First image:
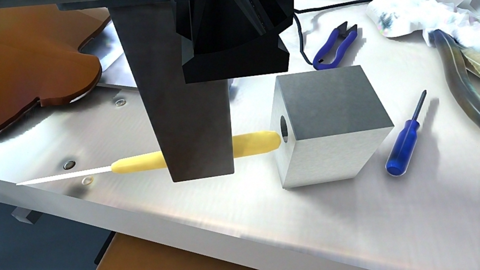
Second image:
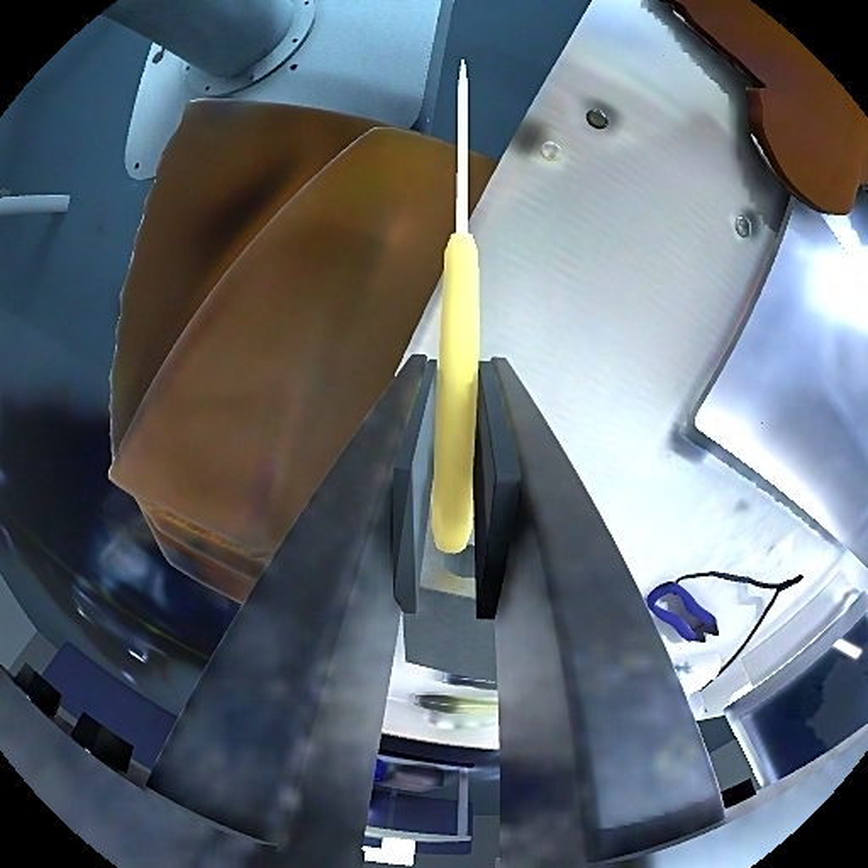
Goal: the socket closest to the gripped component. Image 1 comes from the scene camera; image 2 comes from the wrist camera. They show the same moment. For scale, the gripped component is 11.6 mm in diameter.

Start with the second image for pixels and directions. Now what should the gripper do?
Move the gripped component 5.1 mm to the right and 1.3 mm toward the viewer. Then slide it straight in.
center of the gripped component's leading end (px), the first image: (280, 139)
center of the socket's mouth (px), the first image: (283, 129)
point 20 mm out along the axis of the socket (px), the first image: (245, 134)
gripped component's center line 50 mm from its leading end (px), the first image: (182, 156)
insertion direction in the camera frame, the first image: [0.99, -0.14, 0.07]
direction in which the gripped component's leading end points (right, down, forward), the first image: [0.98, -0.17, 0.06]
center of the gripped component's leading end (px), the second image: (450, 548)
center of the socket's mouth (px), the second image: (467, 560)
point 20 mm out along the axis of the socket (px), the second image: (472, 507)
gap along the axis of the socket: 3.2 mm
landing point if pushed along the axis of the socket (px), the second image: (450, 555)
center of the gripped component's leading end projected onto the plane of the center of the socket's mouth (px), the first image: (286, 138)

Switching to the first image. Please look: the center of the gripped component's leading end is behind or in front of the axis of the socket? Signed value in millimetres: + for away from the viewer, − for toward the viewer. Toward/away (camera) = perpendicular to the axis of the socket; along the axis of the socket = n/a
-2.4
